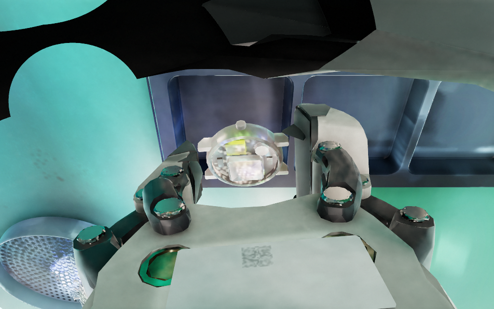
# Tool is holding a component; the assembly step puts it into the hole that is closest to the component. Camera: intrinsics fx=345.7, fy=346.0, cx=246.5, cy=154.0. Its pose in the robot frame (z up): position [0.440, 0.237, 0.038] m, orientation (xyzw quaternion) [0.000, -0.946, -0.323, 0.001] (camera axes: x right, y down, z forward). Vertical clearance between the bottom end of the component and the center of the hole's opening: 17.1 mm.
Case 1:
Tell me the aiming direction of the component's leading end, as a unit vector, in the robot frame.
[0.01, -0.15, -0.99]

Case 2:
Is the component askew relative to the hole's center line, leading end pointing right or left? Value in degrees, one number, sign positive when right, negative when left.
-1

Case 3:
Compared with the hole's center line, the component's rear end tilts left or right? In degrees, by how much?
right, 1 deg

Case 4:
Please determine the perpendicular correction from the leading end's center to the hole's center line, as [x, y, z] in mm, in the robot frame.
[6.9, 0.2, 0.0]

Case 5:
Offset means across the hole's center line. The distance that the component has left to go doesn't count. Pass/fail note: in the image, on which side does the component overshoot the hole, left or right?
Right

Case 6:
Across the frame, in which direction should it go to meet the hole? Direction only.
left

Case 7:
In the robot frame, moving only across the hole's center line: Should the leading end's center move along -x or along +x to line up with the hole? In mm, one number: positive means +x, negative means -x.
+6.9

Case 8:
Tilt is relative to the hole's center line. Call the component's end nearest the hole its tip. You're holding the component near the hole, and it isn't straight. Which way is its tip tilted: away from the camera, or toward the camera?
toward

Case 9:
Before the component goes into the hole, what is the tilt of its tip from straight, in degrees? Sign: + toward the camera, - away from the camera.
+8°
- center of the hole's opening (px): (232, 130)
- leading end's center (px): (244, 149)
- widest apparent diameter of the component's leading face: 72 px
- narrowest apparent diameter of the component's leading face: 51 px
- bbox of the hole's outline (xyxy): [166, 75, 294, 174]
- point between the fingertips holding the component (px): (244, 155)
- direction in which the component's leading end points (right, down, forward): [-0.01, -0.72, 0.69]
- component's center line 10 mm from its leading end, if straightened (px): (244, 161)
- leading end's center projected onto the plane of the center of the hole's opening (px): (244, 130)
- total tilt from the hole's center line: 8 deg
